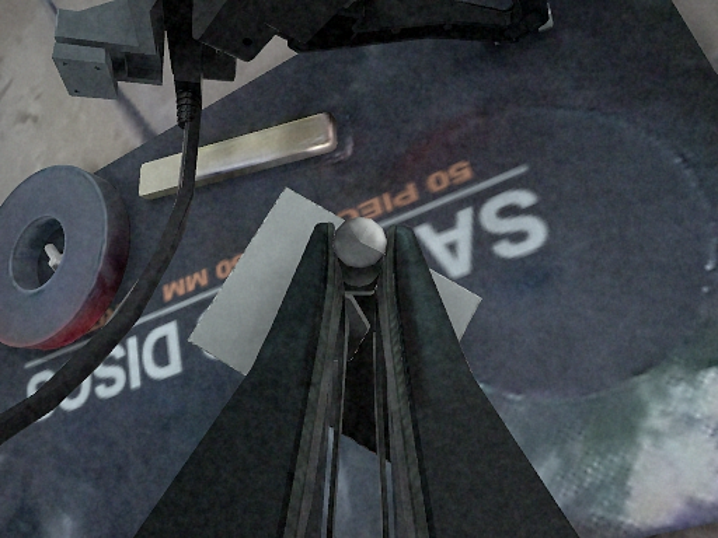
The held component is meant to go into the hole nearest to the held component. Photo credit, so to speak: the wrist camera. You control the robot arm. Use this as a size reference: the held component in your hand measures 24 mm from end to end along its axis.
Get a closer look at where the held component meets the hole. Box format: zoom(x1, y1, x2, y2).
zoom(200, 120, 510, 430)
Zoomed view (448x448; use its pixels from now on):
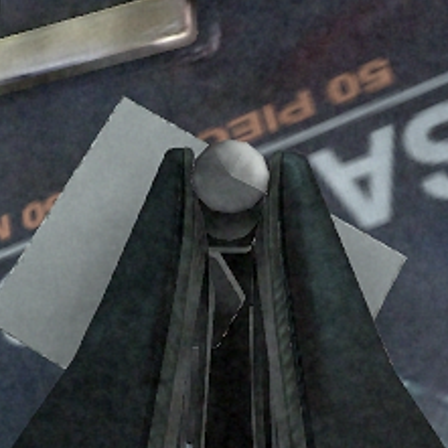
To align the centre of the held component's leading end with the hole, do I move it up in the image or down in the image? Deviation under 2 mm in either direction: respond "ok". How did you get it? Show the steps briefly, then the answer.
Leading end at (227, 218), hole at (185, 295)
Gap along the axis ≈ 2.3 mm
Pushed straight in, it lands at (227, 220)
Its miss has a component of 75.1 px up in the image
Scale that way ≈ 6.74 px/mm
Offset = 75.1 / 6.74 = 11.1 mm
Final answer: Down
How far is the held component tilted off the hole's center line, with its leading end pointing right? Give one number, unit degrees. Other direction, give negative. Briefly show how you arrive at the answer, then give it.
Leading end at (227, 218)
20 mm back along its center line: (231, 184)
If it were straight, that would be at (229, 189)
The difference has a component of 1.3 px right
At about 8.49 px/mm, that's 1.3 / 8.49 = 0.2 mm
Its rear end leans asin(0.2 / 20) = 1° that way, so its leading end points left
Final answer: -1
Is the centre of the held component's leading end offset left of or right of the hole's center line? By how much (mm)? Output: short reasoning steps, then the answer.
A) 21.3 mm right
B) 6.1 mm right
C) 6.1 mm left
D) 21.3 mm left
Leading end at (227, 218), hole at (185, 295)
Gap along the axis ≈ 2.3 mm
Pushed straight in, it lands at (227, 220)
Its miss has a component of 41.5 px right
Scale that way ≈ 6.78 px/mm
Offset = 41.5 / 6.78 = 6.1 mm
Final answer: B
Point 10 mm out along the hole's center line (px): (181, 291)
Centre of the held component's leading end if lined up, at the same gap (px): (184, 294)
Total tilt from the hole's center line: 2°
